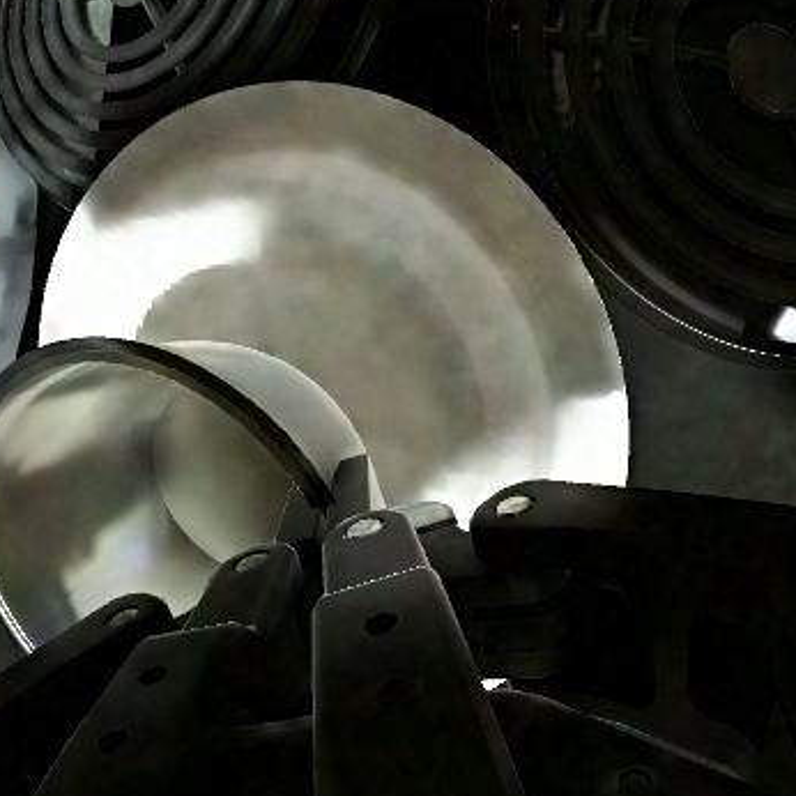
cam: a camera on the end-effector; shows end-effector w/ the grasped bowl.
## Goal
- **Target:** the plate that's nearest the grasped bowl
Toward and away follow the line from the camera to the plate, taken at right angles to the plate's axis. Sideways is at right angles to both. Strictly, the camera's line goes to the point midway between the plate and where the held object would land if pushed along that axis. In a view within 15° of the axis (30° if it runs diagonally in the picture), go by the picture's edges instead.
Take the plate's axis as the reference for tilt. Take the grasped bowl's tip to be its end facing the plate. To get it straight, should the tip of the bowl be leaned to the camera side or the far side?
Lean it 4.7° to the camera side.
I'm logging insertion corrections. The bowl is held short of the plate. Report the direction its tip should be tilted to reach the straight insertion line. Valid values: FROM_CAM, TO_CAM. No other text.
TO_CAM
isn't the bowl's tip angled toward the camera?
no
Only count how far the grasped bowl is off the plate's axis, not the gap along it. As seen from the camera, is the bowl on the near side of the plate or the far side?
near
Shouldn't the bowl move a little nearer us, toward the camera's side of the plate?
No
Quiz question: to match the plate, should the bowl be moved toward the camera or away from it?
Away from it
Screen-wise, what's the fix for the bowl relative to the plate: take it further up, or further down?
Take it further up on the screen.
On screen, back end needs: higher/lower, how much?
Higher, 5.5°
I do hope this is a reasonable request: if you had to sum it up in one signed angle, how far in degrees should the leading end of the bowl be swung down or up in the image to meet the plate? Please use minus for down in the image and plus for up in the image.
-5.5°
